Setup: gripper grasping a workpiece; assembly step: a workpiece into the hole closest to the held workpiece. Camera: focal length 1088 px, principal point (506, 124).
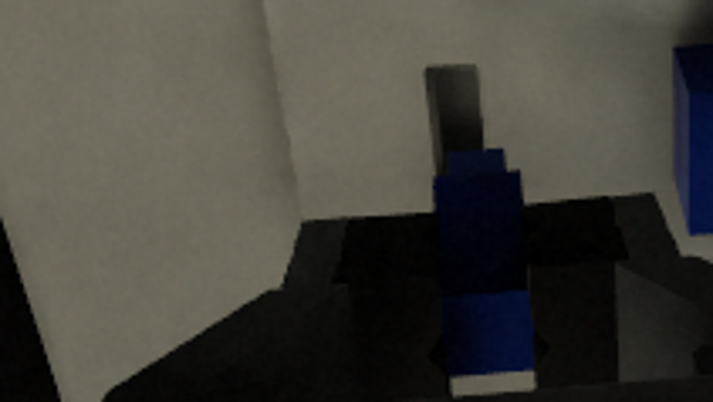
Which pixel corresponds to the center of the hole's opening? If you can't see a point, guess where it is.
(456, 127)
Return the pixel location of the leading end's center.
(482, 217)
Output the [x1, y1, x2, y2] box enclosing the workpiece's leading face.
[448, 147, 515, 284]
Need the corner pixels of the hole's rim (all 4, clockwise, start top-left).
(423, 67), (477, 63), (488, 184), (437, 187)
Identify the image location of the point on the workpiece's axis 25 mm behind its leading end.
(488, 333)
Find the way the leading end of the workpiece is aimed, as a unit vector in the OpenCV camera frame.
[-0.04, -0.39, 0.92]
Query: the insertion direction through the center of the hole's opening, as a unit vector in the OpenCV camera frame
[0.01, -0.45, 0.89]
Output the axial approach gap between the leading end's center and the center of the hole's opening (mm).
25.3 mm
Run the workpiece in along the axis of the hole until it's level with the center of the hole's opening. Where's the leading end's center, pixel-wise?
(488, 125)
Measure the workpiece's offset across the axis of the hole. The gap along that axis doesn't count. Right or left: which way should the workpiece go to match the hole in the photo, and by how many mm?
Left, 4.5 mm
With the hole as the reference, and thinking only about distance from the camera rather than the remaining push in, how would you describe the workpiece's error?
Closer to the camera than the target
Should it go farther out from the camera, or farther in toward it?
Farther out from the camera, 0.8 mm.
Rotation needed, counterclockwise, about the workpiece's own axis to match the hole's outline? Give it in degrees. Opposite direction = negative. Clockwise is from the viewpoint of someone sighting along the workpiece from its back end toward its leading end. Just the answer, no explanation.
0
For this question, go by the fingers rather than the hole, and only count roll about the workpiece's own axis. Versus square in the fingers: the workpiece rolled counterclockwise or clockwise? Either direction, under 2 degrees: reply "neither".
neither
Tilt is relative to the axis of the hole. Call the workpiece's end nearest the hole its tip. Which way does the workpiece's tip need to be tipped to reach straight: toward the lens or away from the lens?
Toward the lens, by 4°.
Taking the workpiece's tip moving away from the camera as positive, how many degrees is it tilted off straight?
4°
